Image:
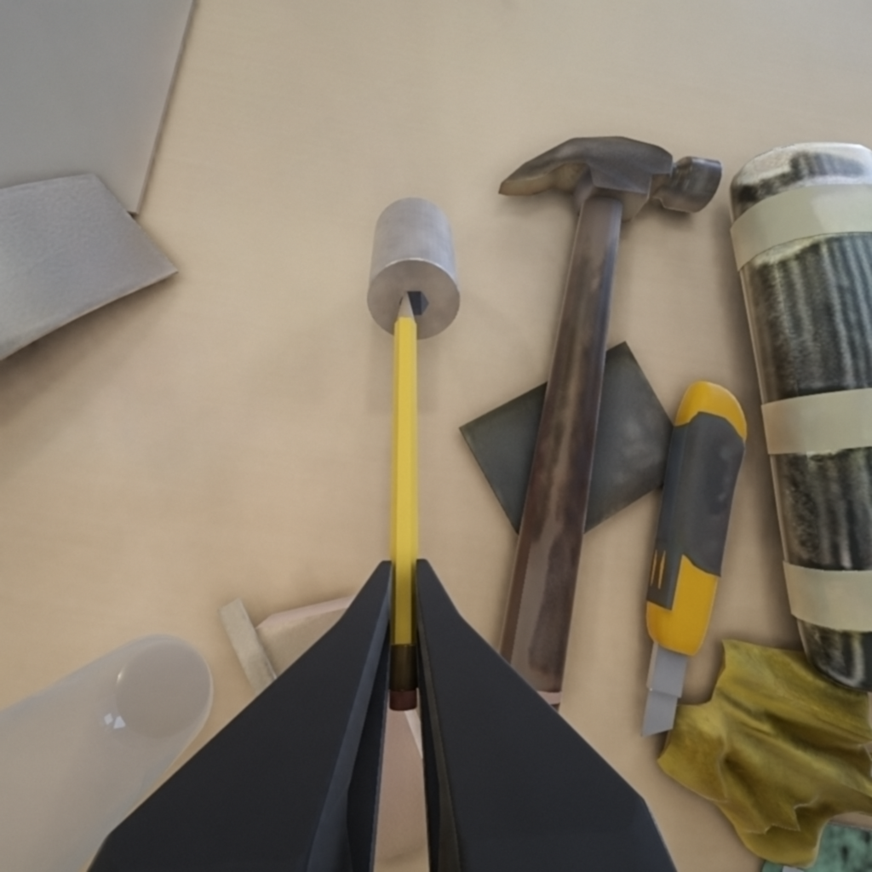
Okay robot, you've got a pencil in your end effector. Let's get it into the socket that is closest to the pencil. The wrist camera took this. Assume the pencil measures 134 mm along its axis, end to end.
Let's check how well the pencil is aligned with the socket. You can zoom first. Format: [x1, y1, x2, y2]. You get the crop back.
[350, 230, 480, 360]
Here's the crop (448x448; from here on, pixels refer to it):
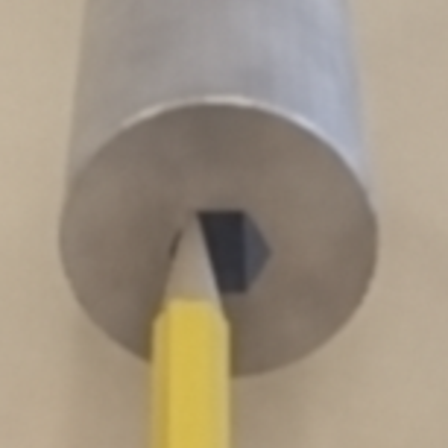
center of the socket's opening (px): (220, 253)
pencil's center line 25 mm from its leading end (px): (190, 390)
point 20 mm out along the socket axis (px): (221, 362)
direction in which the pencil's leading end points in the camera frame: [-0.03, -0.91, 0.41]
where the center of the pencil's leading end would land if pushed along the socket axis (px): (191, 198)
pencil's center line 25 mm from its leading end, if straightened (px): (189, 351)

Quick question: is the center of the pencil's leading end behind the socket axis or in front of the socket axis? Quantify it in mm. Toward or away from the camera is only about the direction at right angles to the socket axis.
in front, 7 mm

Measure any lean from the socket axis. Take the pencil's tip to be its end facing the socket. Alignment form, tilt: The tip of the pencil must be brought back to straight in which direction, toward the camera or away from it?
The tip must be brought back 13° away from the camera.

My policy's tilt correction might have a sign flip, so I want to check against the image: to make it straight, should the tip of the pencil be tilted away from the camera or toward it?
The tip should be tilted away from the camera.
